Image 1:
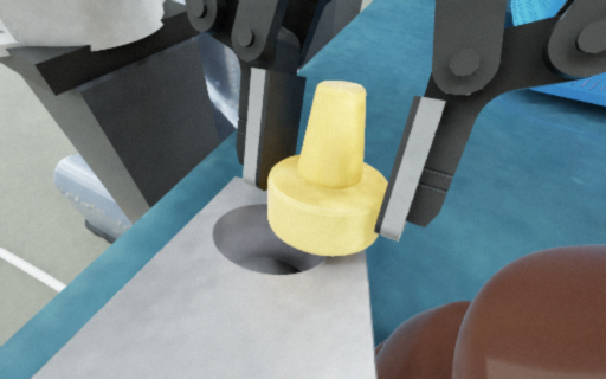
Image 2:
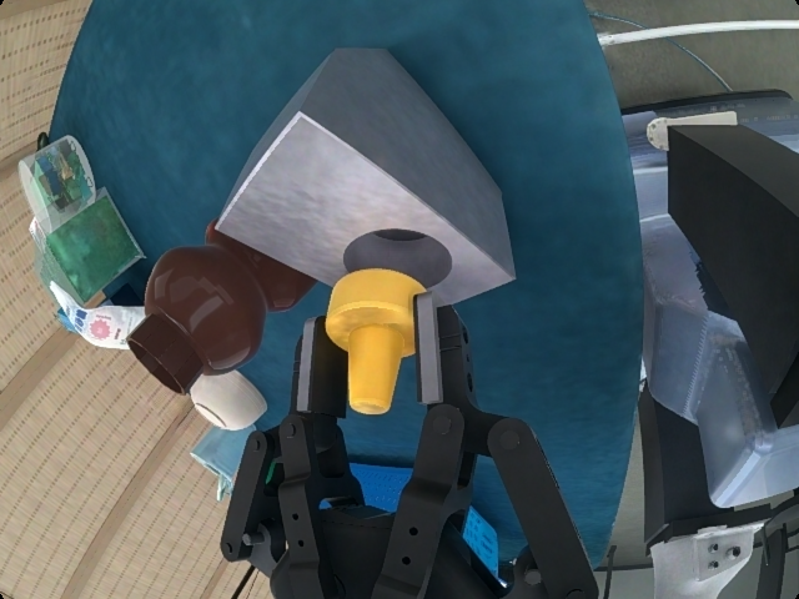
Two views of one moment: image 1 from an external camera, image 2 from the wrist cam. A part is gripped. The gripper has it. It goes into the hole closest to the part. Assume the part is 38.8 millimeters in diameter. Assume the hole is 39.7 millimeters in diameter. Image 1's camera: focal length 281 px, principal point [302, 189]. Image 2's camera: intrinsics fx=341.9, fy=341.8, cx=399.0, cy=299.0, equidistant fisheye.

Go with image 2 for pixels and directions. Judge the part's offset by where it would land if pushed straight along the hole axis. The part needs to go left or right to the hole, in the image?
Right
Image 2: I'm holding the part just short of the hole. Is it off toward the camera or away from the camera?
It's off away from the camera.
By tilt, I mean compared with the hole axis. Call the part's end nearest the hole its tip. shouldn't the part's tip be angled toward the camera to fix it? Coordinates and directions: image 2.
yes
